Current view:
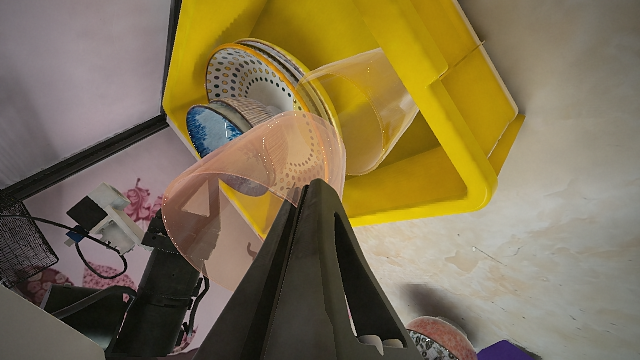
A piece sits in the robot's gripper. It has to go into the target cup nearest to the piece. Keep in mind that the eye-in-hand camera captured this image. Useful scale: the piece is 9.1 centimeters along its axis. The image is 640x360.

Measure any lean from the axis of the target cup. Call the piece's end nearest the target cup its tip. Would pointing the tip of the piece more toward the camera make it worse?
No
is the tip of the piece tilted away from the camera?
yes
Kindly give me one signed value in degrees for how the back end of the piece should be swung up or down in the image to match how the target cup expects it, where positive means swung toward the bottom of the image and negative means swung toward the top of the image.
-12°
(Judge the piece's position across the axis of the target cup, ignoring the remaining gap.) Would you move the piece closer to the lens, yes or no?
Yes
